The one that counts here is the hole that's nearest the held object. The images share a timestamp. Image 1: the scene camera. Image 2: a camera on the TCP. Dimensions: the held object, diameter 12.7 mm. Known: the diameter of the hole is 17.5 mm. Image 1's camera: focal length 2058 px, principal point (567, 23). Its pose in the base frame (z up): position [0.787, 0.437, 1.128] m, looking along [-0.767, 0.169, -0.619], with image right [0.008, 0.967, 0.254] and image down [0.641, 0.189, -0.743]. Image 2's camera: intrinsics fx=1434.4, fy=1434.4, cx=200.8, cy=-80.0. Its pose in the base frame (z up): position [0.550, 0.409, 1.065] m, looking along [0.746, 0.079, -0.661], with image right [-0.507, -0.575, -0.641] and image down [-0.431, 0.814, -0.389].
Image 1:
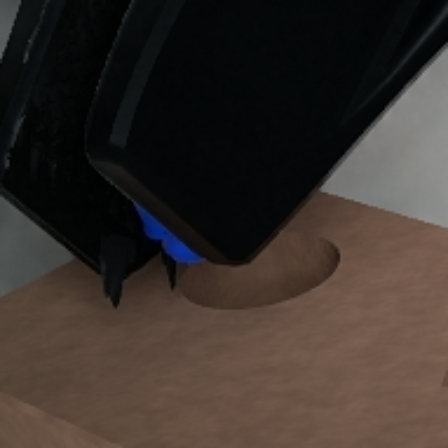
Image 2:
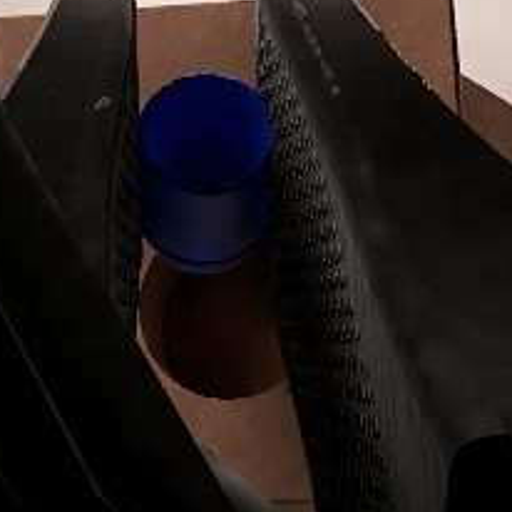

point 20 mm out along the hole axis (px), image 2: (187, 238)
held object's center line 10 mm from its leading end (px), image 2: (205, 169)
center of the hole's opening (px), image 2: (230, 302)
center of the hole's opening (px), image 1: (260, 269)
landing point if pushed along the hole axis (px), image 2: (217, 244)
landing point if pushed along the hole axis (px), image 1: (229, 294)

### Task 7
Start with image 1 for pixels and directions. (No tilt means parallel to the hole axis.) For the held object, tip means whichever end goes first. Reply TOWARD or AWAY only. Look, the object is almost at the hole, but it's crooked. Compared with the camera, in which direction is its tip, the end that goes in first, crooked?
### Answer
TOWARD

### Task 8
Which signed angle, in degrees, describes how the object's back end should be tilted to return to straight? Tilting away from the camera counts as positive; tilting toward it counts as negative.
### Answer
-4°

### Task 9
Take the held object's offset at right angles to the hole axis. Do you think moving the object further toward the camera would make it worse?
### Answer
Yes

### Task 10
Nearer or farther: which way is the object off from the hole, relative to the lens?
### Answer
Nearer
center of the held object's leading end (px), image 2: (204, 223)

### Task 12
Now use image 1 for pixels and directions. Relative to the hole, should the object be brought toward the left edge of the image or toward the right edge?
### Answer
It should be brought toward the right edge.

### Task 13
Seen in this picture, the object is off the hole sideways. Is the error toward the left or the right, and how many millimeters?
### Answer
Toward the left, 3.7 mm
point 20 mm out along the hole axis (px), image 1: (227, 101)
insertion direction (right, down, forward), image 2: [0.19, 0.49, 0.85]
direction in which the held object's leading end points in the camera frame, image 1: [0.38, 0.87, 0.32]
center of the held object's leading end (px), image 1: (218, 238)

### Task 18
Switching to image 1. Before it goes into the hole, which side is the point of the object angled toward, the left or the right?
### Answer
It's angled toward the right.

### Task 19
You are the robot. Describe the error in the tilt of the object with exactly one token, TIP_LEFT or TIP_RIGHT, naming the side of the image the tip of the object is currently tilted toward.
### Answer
TIP_RIGHT
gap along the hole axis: 6.6 mm
